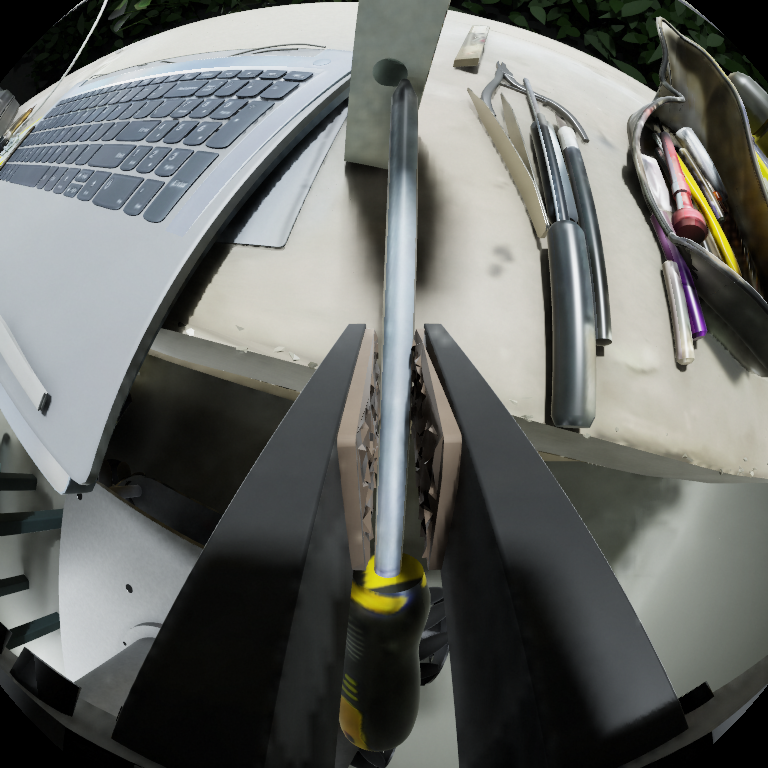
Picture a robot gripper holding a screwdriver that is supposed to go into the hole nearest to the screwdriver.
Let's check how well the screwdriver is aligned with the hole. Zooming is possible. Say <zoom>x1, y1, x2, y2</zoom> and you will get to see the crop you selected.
<zoom>340, 30, 470, 160</zoom>
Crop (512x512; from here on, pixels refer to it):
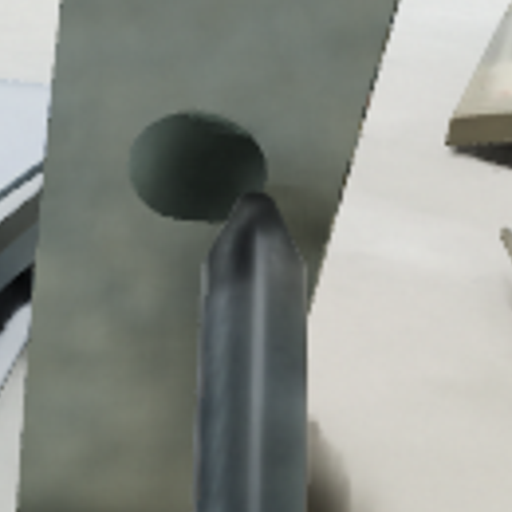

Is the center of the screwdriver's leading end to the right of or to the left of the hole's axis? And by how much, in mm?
5.0 mm right

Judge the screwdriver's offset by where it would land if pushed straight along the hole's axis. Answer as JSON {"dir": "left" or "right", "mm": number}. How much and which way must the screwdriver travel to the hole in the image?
{"dir": "left", "mm": 5.0}

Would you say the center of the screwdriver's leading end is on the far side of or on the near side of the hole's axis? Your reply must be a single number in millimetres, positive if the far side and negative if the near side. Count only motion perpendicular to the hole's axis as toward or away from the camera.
0.0

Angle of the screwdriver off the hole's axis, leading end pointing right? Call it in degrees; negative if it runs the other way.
-14

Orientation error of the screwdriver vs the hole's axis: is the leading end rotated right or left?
Left

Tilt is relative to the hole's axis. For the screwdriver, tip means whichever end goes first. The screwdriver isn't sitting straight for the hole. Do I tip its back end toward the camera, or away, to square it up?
Toward

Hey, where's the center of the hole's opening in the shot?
(196, 169)

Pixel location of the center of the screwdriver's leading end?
(255, 195)

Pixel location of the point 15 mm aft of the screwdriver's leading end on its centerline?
(253, 327)

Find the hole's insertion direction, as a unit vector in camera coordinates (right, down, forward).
[0.19, -0.96, 0.20]

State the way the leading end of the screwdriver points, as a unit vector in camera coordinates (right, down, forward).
[0.04, -0.99, -0.11]

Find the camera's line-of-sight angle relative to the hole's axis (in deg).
27

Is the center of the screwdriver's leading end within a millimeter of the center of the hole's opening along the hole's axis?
Yes

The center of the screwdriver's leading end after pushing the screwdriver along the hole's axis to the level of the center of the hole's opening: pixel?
(257, 191)
